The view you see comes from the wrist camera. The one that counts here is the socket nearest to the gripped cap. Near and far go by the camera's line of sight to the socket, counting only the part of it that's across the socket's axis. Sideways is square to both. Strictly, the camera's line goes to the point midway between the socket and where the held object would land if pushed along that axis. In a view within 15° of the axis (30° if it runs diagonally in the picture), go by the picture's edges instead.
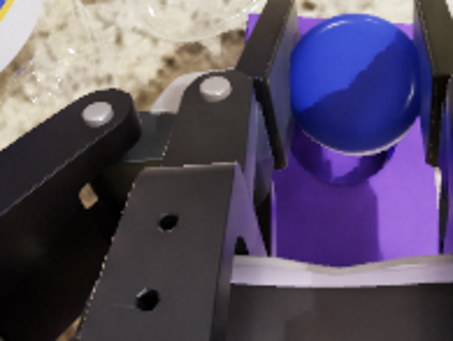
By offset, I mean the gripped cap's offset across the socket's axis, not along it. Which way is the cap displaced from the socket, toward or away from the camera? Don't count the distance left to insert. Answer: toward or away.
away

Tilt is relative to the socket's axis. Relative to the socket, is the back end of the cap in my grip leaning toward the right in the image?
No

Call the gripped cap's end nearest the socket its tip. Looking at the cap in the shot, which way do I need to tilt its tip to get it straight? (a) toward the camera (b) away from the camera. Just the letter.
a
